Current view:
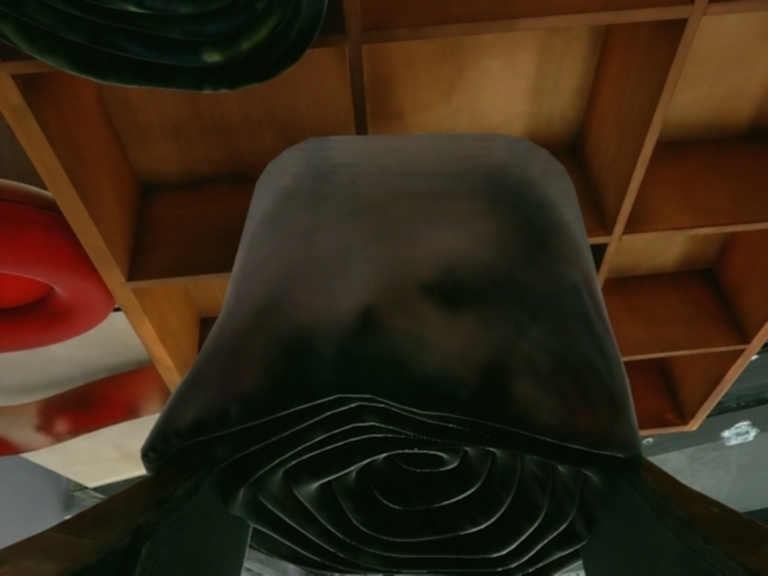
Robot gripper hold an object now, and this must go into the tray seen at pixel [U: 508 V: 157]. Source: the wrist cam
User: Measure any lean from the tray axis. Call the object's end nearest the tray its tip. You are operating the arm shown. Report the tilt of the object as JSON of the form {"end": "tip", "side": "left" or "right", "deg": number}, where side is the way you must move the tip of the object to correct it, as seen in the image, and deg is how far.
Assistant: {"end": "tip", "side": "left", "deg": 6}

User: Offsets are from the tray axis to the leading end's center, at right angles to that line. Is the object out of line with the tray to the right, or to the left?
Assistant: left

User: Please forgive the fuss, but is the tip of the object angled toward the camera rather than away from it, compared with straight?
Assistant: No

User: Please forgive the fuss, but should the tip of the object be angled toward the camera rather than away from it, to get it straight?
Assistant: Yes

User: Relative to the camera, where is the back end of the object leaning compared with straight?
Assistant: Toward the camera
